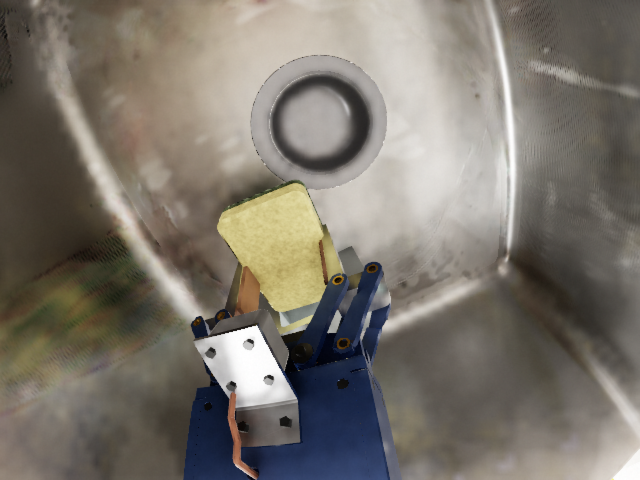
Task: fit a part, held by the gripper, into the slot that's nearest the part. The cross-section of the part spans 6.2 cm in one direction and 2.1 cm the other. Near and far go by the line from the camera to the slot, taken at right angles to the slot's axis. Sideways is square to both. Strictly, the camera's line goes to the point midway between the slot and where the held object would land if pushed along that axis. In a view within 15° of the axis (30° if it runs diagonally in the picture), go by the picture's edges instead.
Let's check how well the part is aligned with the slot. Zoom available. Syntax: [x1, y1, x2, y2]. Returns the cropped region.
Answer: [220, 130, 420, 330]
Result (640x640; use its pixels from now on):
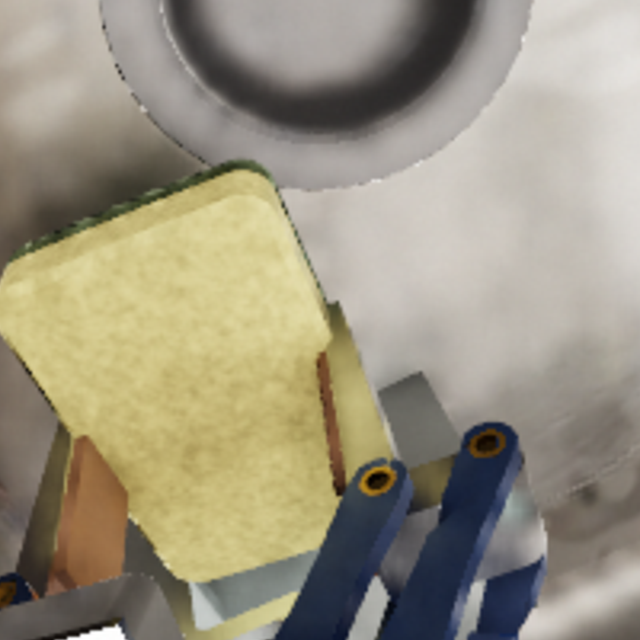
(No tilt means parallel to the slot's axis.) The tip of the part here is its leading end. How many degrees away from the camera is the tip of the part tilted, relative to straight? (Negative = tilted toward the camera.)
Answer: 4°
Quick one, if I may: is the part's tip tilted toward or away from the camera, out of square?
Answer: Away
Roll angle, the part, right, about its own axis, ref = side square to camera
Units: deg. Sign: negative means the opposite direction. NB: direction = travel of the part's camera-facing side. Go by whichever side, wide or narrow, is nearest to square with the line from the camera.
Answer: -18
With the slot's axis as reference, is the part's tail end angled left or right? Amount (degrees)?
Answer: Right, 1°
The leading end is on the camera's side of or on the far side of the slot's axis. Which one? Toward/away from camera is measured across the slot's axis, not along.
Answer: Far side
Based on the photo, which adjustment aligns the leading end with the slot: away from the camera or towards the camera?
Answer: Towards
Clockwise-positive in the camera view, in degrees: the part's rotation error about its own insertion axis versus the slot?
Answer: 8°
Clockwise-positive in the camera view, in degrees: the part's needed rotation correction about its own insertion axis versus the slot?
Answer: -8°
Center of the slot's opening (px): (303, 553)
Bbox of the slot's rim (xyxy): [188, 473, 432, 633]
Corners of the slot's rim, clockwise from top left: (188, 571), (406, 473), (432, 529), (196, 633)
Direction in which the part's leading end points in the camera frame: [0.34, 0.74, 0.57]
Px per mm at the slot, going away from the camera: 2.6
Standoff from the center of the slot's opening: 3.3 mm
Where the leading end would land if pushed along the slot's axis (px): (296, 538)
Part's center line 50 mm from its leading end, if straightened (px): (203, 385)
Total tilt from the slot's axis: 4°
